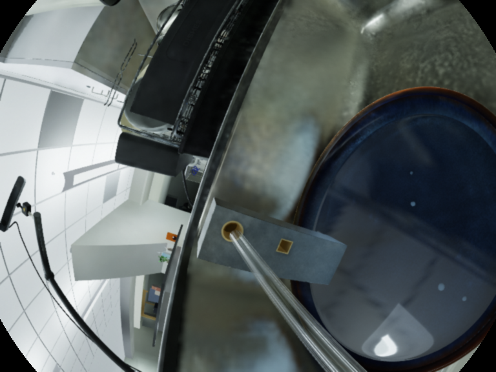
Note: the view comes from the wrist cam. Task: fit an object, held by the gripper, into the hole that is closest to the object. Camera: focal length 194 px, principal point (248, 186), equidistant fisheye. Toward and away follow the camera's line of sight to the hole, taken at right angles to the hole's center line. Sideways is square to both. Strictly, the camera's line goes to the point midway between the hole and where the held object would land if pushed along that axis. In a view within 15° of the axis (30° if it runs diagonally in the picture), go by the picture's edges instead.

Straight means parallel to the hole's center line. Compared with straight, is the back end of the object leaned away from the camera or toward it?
Away from the camera
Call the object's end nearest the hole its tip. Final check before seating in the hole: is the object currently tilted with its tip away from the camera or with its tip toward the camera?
It is tilted with its tip 7° toward the camera.
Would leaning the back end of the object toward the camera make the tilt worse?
No
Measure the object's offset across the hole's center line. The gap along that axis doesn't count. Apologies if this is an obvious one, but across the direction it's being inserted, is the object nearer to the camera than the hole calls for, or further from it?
further
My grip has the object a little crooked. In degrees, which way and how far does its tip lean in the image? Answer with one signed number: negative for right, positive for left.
5°
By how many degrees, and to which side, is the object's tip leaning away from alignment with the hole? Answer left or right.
5 degrees, left
